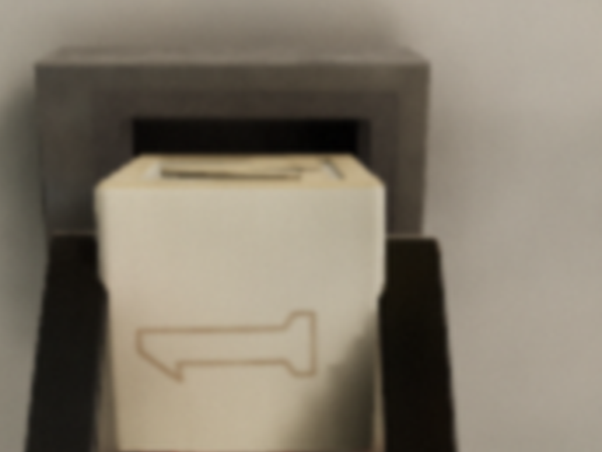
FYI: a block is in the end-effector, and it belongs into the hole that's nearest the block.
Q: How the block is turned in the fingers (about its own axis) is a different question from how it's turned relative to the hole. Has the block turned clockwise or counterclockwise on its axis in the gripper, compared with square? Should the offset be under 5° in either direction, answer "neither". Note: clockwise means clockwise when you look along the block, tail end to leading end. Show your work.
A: Across its leading end, its midline runs from [140, 262] to [353, 260]
Square in the fingers, that would run from [140, 260] to [353, 262]
So it's rolled about 1° counterclockwise
=> neither
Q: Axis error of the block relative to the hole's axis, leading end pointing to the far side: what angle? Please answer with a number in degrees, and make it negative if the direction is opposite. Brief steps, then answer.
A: Leading end at [246, 262]
30 mm back along its center line: [242, 328]
If it were straight, that would be at [248, 368]
The difference has a component of 38.3 px to the near side
At about 8.32 px/mm, that's 38.3 / 8.32 = 4.6 mm
Its tail end leans asin(4.6 / 30) = 9° that way, so its leading end points to the far side
=> 9
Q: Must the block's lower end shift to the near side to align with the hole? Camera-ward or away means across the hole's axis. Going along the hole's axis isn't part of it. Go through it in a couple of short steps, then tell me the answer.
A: Leading end at [246, 262], hole at [246, 238]
Gap along the axis ≈ 5.2 mm
Pushed straight in, it lands at [246, 249]
Its miss has a component of 10.8 px to the far side
Scale that way ≈ 6.41 px/mm
Offset = 10.8 / 6.41 = 1.7 mm
=> Yes
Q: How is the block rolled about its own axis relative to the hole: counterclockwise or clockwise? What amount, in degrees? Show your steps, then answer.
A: Across its leading end, its midline runs from [140, 262] to [353, 260]
Matched to the hole, that would run from [140, 261] to [353, 261]
So it's rolled about 0°
=> 0°
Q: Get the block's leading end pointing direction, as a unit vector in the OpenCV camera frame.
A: [-0.06, -0.02, 1.00]
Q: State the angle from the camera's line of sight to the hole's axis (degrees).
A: 20°
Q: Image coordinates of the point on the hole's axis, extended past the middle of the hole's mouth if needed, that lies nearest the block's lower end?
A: [246, 251]
